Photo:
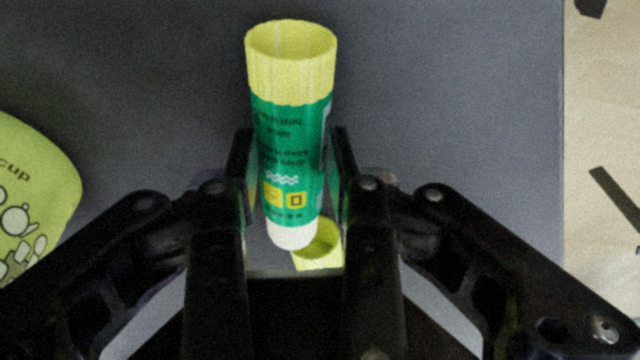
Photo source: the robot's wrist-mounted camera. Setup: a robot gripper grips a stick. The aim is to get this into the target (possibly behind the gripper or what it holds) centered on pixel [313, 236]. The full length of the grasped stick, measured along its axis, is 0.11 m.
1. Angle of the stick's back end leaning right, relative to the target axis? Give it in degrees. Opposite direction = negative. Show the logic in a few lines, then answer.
Leading end at (292, 231)
50 mm back along its center line: (291, 167)
If it were straight, that would be at (272, 168)
The difference has a component of 18.9 px right
At about 2.23 px/mm, that's 18.9 / 2.23 = 8.5 mm
Its back end leans asin(8.5 / 50) = 10° that way, so its leading end points left
Answer: 10

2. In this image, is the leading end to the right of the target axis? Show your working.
Leading end at (292, 231), target at (313, 236)
Gap along the axis ≈ 8.6 mm
Pushed straight in, it lands at (294, 240)
Its miss has a component of 18.7 px left
Scale that way ≈ 1.75 px/mm
Offset = 18.7 / 1.75 = 10.7 mm
Answer: No

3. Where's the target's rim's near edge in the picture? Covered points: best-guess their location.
(319, 256)

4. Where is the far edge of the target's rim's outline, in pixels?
(307, 217)

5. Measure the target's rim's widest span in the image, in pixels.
49

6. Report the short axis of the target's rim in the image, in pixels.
40

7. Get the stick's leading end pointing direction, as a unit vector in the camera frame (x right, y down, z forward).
[-0.06, 0.68, 0.73]

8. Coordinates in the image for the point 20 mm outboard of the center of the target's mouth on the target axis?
(308, 215)

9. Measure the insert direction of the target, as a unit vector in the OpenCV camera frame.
[0.12, 0.68, 0.73]
